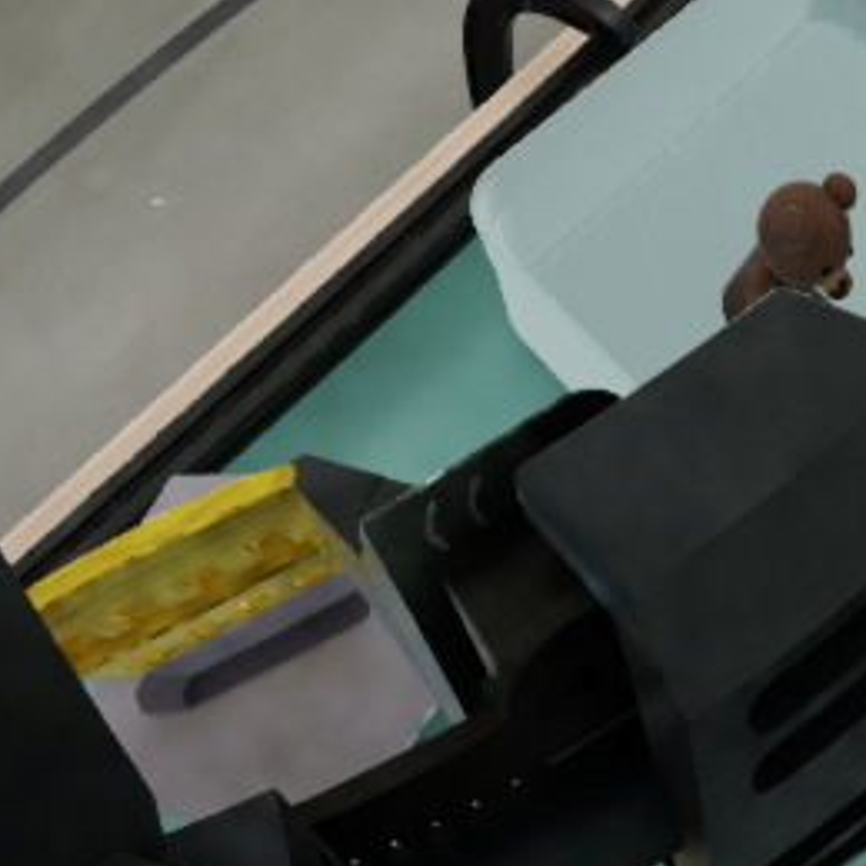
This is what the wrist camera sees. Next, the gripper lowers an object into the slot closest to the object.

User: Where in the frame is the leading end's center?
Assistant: (243, 614)
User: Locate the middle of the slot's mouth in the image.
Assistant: (251, 648)
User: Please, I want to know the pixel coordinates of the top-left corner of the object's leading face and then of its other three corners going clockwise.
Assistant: (133, 660), (349, 546), (358, 562), (140, 676)
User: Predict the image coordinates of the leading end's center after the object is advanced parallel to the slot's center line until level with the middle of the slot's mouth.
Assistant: (246, 616)
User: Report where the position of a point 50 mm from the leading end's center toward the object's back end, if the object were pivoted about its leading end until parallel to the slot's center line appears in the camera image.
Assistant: (177, 592)
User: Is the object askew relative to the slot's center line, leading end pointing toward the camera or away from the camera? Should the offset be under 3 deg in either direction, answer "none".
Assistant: none
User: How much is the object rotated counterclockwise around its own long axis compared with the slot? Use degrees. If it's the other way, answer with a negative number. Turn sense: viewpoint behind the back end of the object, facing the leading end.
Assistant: 0
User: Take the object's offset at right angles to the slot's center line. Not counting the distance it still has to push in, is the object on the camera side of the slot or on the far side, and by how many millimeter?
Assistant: On the far side, 3.9 mm.
